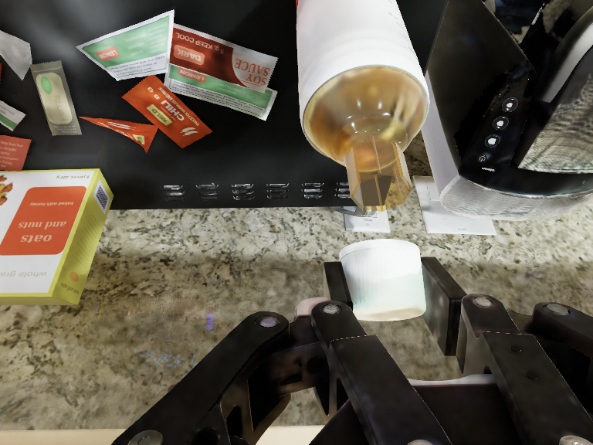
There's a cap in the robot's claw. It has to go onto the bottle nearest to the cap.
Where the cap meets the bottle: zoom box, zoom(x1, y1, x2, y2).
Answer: zoom(260, 140, 510, 390)
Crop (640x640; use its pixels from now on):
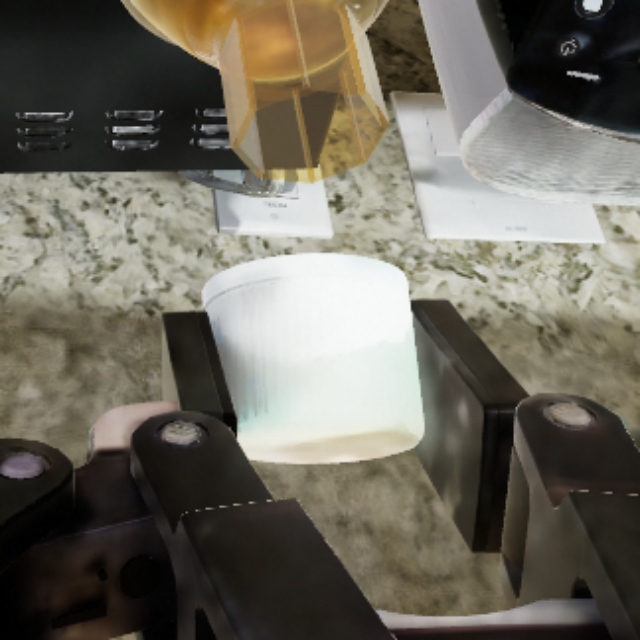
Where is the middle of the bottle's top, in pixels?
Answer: (309,136)
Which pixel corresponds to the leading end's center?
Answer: (302,288)
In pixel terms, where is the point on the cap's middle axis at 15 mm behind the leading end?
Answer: (308,381)
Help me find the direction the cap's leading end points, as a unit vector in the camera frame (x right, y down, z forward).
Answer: [0.02, -0.91, 0.41]
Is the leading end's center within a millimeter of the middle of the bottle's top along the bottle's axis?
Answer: No
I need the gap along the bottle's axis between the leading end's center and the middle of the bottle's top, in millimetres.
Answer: 28
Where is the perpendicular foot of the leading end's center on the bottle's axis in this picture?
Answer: (338,276)
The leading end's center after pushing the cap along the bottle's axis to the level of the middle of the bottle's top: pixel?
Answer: (277,150)
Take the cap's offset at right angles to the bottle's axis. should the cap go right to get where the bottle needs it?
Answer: yes
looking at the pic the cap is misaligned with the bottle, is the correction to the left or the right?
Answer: to the right
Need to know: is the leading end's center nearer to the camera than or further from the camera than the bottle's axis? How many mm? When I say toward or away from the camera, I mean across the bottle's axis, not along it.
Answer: 2 mm further
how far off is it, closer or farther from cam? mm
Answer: farther, 2 mm
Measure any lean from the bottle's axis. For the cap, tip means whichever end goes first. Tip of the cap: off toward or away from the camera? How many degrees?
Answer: Toward, 11.1°
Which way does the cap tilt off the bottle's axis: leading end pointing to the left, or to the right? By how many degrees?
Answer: 6.4° right
